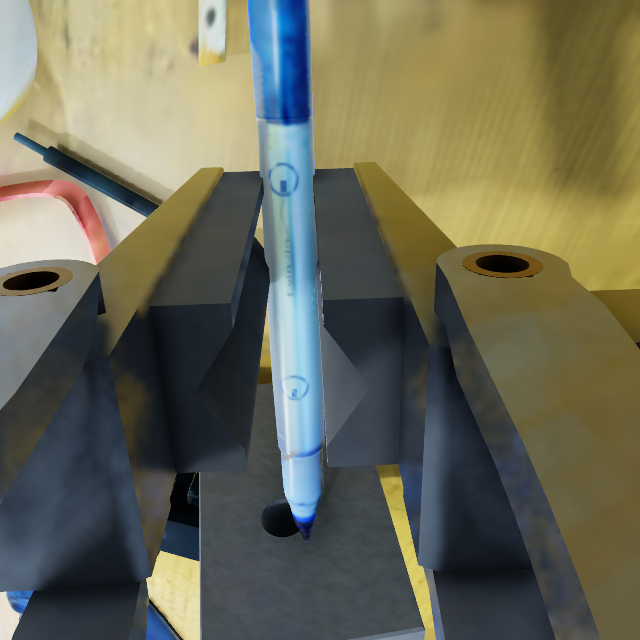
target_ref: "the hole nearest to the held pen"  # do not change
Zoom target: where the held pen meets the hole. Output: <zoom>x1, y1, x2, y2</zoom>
<zoom>230, 400, 470, 640</zoom>
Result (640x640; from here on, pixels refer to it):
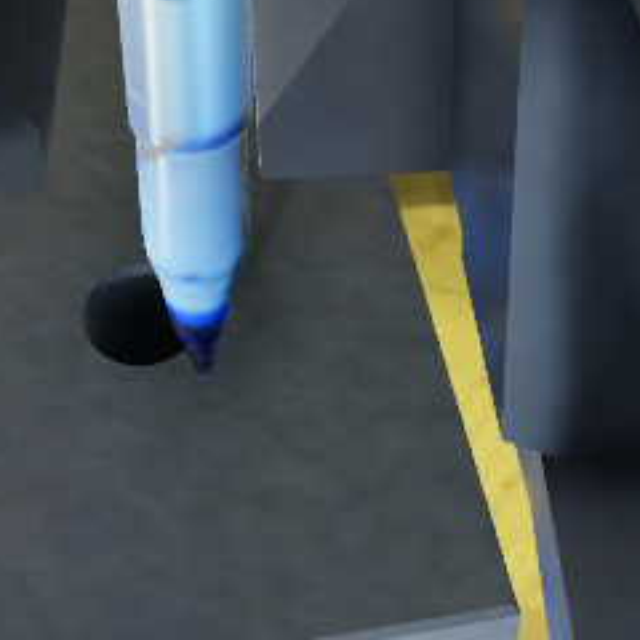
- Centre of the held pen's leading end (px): (204, 377)
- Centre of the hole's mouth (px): (143, 313)
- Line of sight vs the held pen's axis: 45°
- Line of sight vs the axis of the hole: 36°
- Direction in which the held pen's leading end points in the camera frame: [0.03, 0.90, 0.43]
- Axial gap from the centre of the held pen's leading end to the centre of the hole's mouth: 2 mm
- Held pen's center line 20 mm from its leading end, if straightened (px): (195, 231)
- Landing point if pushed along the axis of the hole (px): (204, 388)
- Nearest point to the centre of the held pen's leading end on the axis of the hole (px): (142, 302)
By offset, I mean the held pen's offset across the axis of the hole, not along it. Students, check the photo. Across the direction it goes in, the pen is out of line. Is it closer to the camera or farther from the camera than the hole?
Closer
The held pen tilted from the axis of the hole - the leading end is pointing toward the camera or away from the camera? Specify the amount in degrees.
Toward, 11°
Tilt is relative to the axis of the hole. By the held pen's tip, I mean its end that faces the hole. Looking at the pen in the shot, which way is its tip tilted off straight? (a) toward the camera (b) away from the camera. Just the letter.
a
